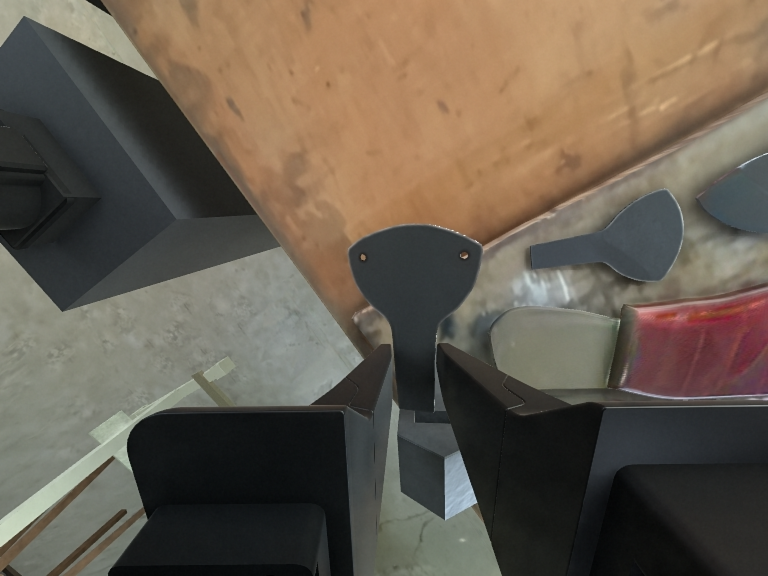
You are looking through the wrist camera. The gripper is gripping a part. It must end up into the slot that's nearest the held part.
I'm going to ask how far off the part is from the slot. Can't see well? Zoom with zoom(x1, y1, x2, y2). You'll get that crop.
zoom(340, 260, 550, 470)
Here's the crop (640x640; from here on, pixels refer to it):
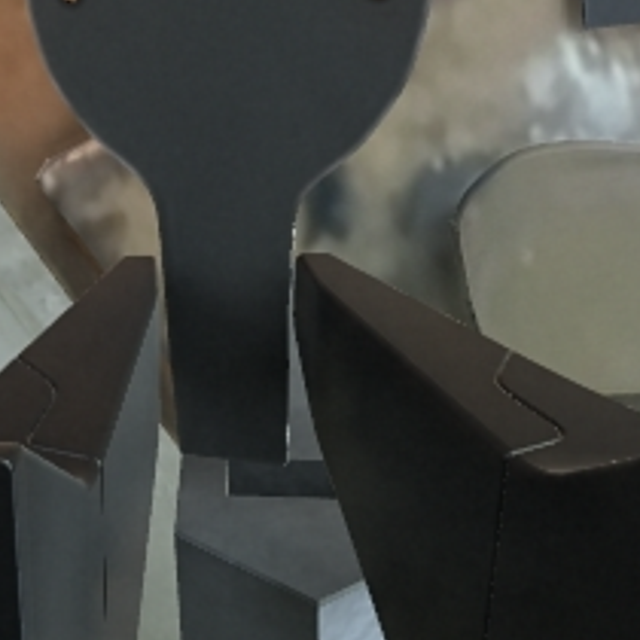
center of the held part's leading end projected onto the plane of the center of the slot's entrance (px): x=234, y=490
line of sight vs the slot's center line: 49 degrees
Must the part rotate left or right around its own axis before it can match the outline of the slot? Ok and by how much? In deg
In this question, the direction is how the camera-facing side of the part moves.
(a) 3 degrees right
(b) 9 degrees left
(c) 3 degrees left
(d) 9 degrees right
d
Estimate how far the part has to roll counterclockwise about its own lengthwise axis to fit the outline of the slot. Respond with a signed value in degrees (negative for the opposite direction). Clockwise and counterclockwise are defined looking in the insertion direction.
9
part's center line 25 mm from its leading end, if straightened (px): x=225, y=288
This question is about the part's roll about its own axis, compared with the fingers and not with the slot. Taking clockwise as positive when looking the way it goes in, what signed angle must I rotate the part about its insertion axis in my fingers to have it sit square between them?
-16°
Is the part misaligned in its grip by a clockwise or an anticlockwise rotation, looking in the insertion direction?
Clockwise
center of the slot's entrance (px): x=305, y=478
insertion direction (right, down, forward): [0.07, 0.96, 0.27]
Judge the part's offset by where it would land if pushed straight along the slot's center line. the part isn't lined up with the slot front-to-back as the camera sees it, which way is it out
forward, toward the camera
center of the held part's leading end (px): x=232, y=457
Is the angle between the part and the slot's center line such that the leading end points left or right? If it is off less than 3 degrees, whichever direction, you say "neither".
neither
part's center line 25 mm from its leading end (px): x=225, y=281
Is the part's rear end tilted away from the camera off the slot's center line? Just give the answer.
yes
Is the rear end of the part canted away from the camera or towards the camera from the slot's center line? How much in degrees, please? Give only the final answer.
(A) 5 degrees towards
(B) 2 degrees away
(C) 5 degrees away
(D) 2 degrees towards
C
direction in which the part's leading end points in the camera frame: [0.06, 0.98, 0.20]
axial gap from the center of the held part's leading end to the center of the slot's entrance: 5.3 mm
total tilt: 5 degrees
